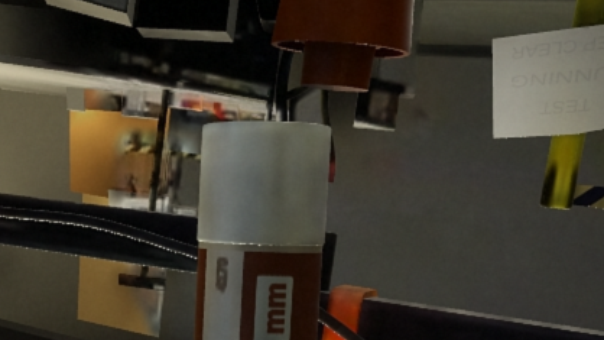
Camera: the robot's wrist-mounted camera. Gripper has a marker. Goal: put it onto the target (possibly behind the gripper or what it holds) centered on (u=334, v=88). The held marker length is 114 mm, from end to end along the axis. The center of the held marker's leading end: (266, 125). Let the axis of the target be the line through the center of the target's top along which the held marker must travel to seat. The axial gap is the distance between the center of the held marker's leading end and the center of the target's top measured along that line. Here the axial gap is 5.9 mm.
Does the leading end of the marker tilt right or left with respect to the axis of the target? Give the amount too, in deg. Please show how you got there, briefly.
Leading end at (266, 125)
20 mm back along its center line: (258, 267)
If it were straight, that would be at (247, 266)
The difference has a component of 11.1 px right
At about 7.08 px/mm, that's 11.1 / 7.08 = 1.6 mm
Its tail end leans asin(1.6 / 20) = 5° that way, so its leading end points left
=> Left, 5 deg
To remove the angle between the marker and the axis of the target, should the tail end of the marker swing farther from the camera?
Yes
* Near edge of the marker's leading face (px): (265, 120)
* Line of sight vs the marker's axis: 86 deg
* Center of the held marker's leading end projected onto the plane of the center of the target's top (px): (272, 83)
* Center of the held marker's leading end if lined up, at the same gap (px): (327, 131)
